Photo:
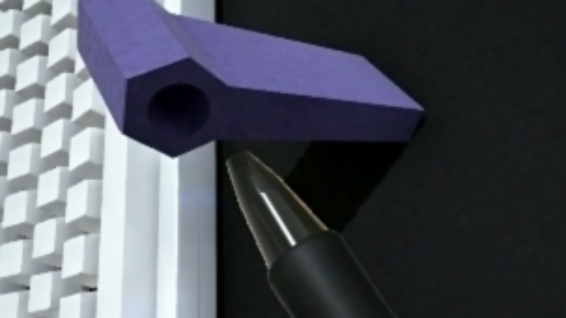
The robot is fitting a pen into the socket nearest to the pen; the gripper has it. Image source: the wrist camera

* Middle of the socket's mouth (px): [180, 111]
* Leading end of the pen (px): [238, 159]
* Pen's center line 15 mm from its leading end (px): [295, 241]
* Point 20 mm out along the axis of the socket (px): [228, 184]
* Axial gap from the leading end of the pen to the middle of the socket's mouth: 19.9 mm
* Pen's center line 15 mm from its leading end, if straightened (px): [288, 229]
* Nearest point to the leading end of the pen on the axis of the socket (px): [228, 184]
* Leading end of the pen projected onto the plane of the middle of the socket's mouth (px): [187, 87]

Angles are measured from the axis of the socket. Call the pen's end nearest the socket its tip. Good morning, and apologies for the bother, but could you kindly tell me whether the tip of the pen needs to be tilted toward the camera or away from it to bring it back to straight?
Away

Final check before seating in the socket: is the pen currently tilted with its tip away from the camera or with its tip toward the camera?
It is tilted with its tip 15.0° toward the camera.

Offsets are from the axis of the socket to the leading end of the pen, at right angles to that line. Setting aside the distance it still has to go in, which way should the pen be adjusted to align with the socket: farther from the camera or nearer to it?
Farther

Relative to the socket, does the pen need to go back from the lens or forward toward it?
Back from the lens, 3.1 mm.
